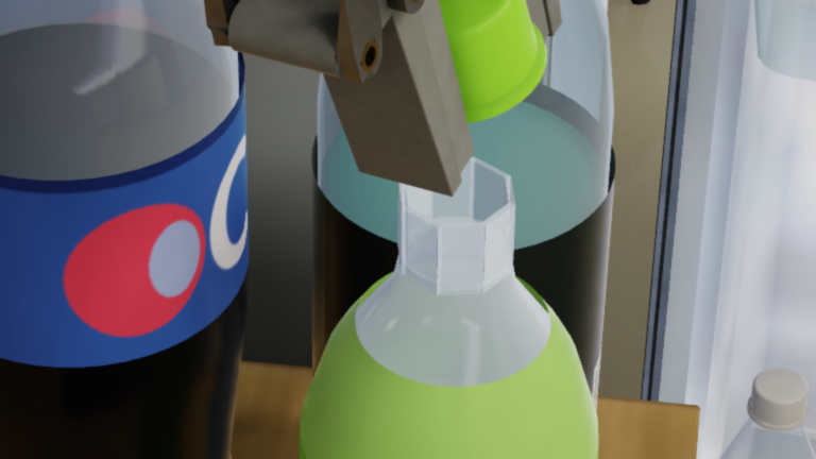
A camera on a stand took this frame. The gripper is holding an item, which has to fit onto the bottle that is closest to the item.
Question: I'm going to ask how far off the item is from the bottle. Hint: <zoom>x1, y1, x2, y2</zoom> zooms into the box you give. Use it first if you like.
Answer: <zoom>310, 0, 710, 400</zoom>
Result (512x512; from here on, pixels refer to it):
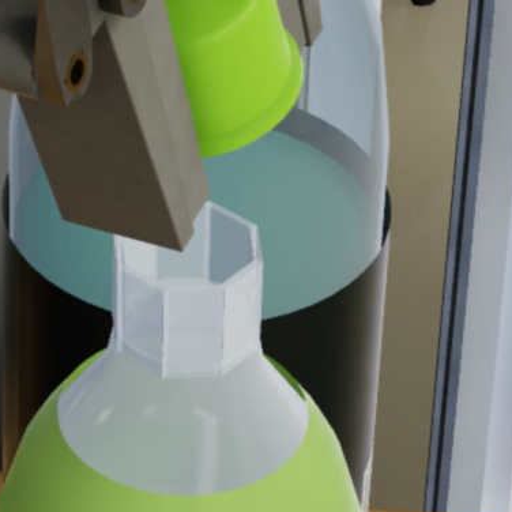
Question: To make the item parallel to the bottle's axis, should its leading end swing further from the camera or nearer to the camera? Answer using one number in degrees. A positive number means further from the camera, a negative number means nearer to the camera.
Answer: -9
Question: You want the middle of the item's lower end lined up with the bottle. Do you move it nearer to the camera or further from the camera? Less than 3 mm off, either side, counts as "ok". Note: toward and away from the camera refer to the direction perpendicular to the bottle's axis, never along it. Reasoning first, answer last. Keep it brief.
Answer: Leading end at [205, 87], bottle at [187, 245]
Gap along the axis ≈ 38.2 mm
Pushed straight on, it lands at [199, 268]
Its miss has a component of 22.9 px nearer to the camera
Scale that way ≈ 3.59 px/mm
Offset = 22.9 / 3.59 = 6.4 mm
Final answer: further
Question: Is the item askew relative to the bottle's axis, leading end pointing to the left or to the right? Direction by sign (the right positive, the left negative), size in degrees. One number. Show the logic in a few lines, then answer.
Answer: Leading end at [205, 87]
10 mm back along its center line: [192, 44]
If it were straight, that would be at [207, 37]
The difference has a component of 14.7 px to the left
At about 6.12 px/mm, that's 14.7 / 6.12 = 2.4 mm
Its upper end leans asin(2.4 / 10) = 14° that way, so its leading end points to the right
Final answer: +14
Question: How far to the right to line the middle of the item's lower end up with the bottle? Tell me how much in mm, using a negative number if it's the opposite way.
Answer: -2.0
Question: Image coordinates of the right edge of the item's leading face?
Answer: [303, 73]
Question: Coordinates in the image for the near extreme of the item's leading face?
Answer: [206, 157]
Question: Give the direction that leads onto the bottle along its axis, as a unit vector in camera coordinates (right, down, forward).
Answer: [-0.02, 0.78, 0.63]
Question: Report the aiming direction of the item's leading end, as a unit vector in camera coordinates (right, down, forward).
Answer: [0.23, 0.67, 0.71]
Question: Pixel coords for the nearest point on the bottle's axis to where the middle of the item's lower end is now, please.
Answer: [194, 64]
